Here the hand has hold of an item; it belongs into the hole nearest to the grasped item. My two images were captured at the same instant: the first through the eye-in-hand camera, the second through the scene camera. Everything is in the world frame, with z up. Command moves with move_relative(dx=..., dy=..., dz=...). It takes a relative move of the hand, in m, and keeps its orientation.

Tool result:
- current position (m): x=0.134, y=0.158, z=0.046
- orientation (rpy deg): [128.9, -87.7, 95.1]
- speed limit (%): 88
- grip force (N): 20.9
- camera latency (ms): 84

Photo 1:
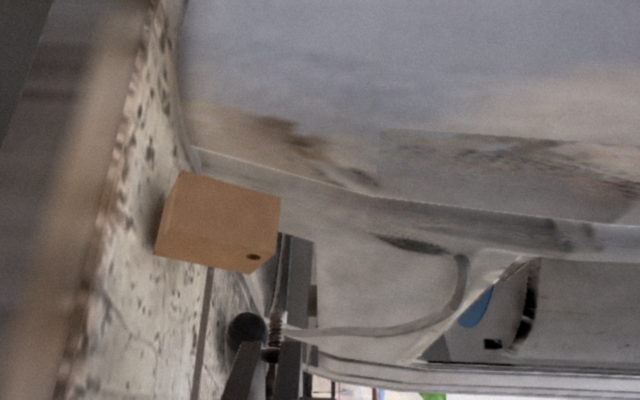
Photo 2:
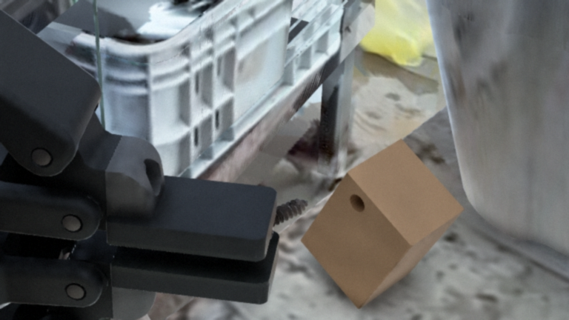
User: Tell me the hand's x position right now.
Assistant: 0.134

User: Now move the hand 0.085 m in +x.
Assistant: move_relative(dx=0.085, dy=0.000, dz=0.000)
